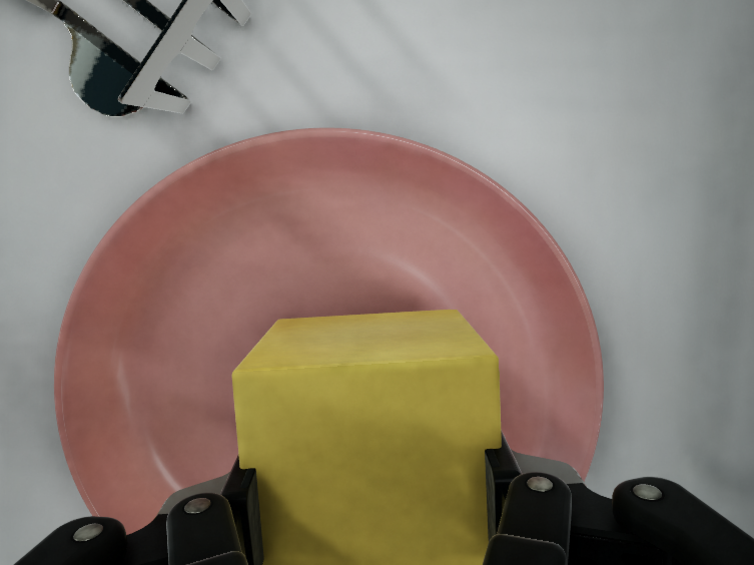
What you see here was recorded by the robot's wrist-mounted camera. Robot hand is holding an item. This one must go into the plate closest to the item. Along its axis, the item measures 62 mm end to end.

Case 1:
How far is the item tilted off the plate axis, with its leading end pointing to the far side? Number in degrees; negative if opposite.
5

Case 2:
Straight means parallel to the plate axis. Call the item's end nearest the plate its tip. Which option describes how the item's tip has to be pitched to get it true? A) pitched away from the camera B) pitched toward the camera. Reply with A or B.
B

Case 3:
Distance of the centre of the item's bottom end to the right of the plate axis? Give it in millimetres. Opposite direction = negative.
13

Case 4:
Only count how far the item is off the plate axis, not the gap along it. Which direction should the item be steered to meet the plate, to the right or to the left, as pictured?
It should be steered to the left.

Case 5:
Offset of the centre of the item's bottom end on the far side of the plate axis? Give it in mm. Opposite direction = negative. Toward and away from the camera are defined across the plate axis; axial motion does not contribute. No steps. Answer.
-10

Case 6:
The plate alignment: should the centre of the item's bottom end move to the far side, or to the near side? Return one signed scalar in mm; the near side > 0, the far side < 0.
-10

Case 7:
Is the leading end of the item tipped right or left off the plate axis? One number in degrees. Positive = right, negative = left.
1
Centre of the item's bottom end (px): (372,400)
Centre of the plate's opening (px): (333,410)
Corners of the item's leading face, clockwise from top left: (276,318), (457,308), (464,478), (289,489)
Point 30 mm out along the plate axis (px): (327,452)
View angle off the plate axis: 25°
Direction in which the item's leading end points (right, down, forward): [-0.02, -0.11, 0.99]
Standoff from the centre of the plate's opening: 13 mm
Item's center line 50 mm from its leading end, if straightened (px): (374,482)
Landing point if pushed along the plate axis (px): (372,385)
